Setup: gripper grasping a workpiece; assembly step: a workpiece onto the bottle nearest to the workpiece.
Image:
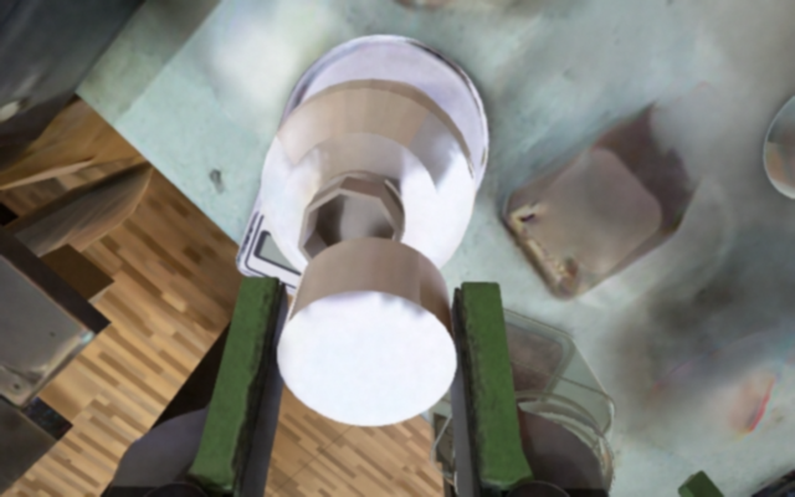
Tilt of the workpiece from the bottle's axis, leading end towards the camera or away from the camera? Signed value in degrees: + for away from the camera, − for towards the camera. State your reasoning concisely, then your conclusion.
Leading end at (372,303)
20 mm back along its center line: (366,370)
If it were straight, that would be at (364,351)
The difference has a component of 19.1 px away from the camera
At about 4.87 px/mm, that's 19.1 / 4.87 = 3.9 mm
Its back end leans asin(3.9 / 20) = 11° that way, so its leading end points towards the camera
Answer: -11

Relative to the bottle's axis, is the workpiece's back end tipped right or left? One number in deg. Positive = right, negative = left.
3

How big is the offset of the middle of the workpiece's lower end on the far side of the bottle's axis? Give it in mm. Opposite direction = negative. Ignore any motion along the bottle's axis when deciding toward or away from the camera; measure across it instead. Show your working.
Leading end at (372,303), bottle at (349,240)
Gap along the axis ≈ 25.8 mm
Pushed straight on, it lands at (379,262)
Its miss has a component of 13.7 px away from the camera
Scale that way ≈ 3.59 px/mm
Offset = 13.7 / 3.59 = 3.8 mm
Answer: 3.8
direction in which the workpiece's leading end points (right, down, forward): [0.02, -0.51, 0.86]
